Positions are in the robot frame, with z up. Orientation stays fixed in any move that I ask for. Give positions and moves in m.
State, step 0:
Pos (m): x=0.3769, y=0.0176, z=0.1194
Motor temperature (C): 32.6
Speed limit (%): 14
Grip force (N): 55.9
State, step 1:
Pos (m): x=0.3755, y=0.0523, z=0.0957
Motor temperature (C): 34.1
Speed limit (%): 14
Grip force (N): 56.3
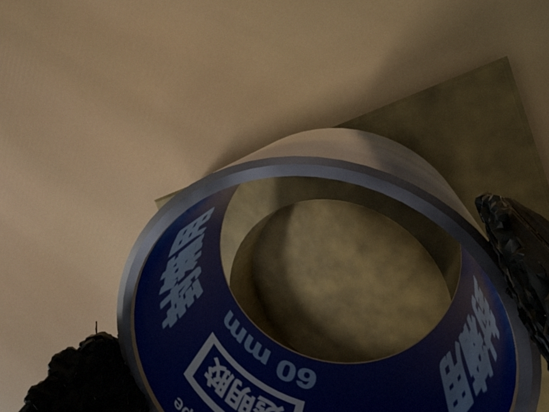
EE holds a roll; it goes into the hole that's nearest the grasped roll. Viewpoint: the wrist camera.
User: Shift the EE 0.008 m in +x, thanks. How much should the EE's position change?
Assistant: x=0.0080, y=0.0000, z=0.0000
